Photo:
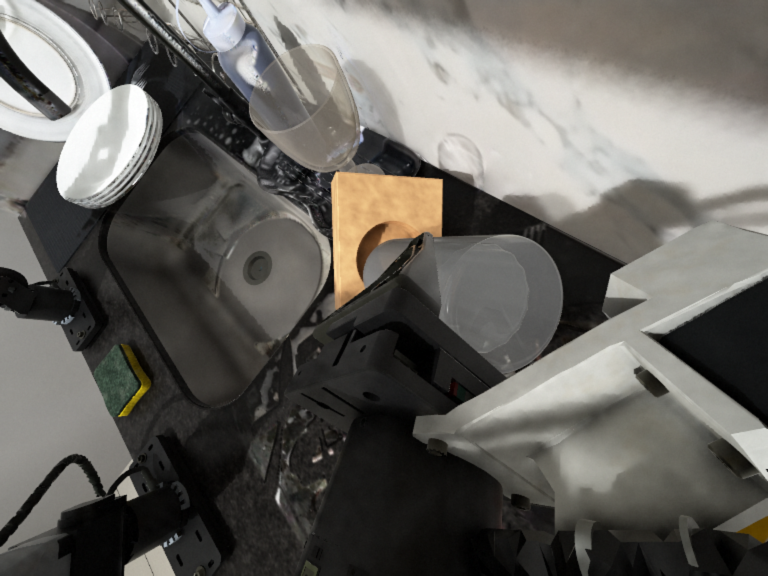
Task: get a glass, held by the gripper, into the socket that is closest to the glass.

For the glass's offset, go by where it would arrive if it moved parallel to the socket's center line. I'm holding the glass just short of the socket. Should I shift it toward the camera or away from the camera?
I should shift it toward the camera.
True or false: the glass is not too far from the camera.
False
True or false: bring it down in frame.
False
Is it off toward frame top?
No
